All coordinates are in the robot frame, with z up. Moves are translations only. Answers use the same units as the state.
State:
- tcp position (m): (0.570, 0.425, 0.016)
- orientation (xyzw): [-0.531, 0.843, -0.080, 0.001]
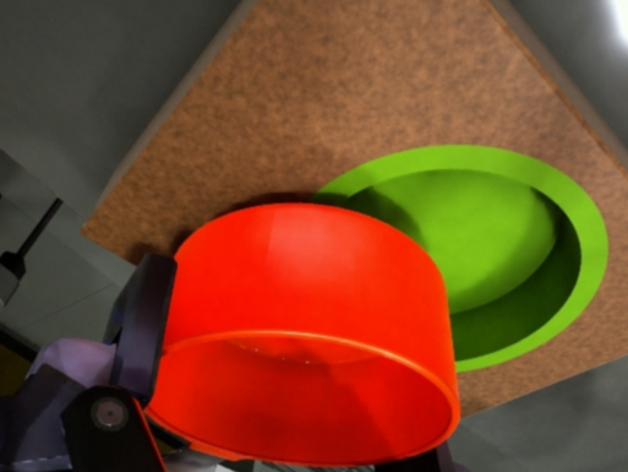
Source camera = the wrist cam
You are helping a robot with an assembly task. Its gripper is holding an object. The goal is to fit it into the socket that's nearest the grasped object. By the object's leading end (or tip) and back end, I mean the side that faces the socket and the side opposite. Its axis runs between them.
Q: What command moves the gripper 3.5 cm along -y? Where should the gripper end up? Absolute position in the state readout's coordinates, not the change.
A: (0.570, 0.390, 0.016)
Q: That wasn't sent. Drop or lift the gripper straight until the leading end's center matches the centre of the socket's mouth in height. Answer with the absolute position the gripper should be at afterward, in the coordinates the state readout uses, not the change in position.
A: (0.570, 0.425, 0.006)
